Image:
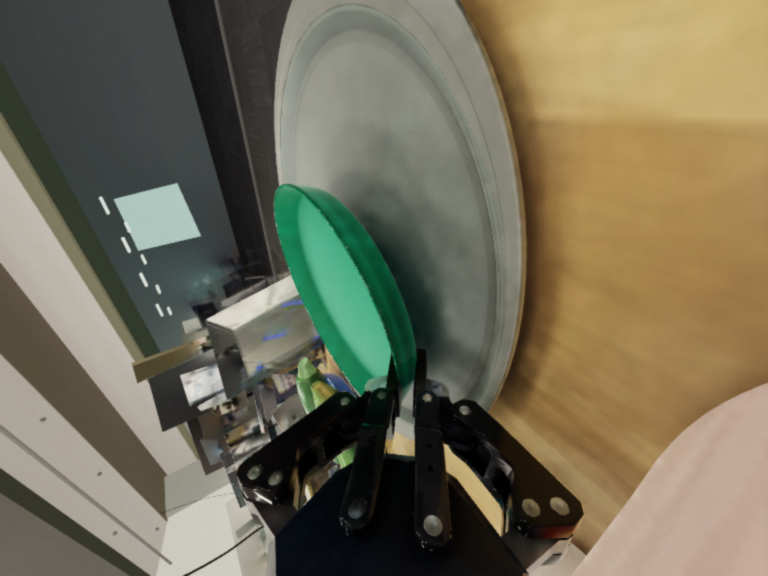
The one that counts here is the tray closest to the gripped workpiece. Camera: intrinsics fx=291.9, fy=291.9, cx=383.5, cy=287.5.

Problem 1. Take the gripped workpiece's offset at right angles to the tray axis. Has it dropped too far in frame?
Yes
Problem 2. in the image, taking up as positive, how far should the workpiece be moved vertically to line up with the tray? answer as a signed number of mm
+27 mm
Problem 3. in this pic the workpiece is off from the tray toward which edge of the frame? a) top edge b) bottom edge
b
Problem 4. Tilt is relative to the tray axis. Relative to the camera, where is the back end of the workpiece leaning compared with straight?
Away from the camera
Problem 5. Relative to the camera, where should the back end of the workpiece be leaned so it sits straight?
Toward the camera
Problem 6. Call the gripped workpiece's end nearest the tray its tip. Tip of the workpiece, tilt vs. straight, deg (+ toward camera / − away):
3°
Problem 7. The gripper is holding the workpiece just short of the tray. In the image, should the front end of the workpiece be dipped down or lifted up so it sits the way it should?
down
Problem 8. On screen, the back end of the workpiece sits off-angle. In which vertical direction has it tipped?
Down
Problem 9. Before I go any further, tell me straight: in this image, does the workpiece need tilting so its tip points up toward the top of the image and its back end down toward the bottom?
No
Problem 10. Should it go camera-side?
No.
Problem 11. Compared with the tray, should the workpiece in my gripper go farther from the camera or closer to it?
It should go farther from the camera.
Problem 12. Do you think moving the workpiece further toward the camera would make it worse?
Yes
